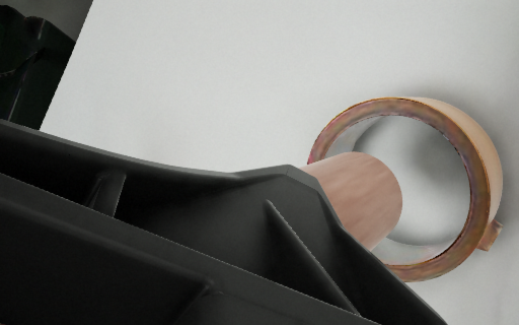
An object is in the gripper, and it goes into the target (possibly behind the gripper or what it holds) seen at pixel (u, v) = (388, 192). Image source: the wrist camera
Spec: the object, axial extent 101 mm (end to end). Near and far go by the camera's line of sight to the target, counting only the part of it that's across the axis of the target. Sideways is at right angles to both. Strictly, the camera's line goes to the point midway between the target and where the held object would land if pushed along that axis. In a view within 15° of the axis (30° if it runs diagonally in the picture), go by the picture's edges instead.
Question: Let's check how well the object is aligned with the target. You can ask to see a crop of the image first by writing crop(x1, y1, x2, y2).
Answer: crop(229, 20, 519, 310)
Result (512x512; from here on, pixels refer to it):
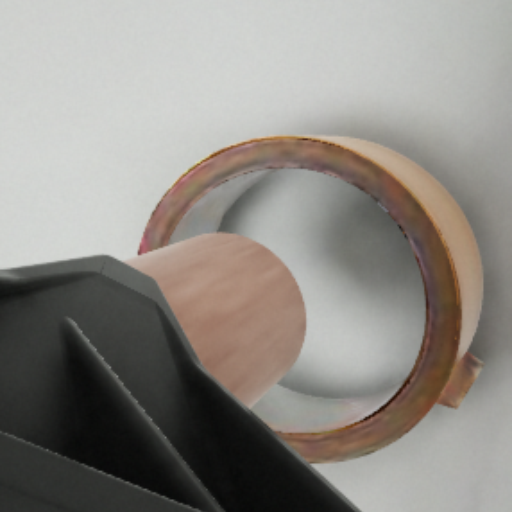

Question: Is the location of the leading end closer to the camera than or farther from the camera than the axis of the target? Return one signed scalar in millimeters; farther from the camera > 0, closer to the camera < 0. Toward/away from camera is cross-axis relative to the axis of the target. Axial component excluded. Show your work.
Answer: Leading end at (223, 314), target at (281, 303)
Gap along the axis ≈ 28.3 mm
Pushed straight in, it lands at (259, 295)
Its miss has a component of 14.8 px farther from the camera
Scale that way ≈ 3.3 px/mm
Offset = 14.8 / 3.3 = 4.5 mm
=> +4.5

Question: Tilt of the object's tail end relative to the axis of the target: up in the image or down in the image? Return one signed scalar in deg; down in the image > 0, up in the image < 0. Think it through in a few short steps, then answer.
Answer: Leading end at (223, 314)
20 mm back along its center line: (194, 331)
If it were straight, that would be at (193, 329)
The difference has a component of 2.0 px down in the image
At about 4.22 px/mm, that's 2.0 / 4.22 = 0.5 mm
Its tail end leans asin(0.5 / 20) = 1° that way, so its leading end points up in the image
=> +1

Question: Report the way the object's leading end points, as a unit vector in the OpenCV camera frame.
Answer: [0.53, -0.14, 0.84]
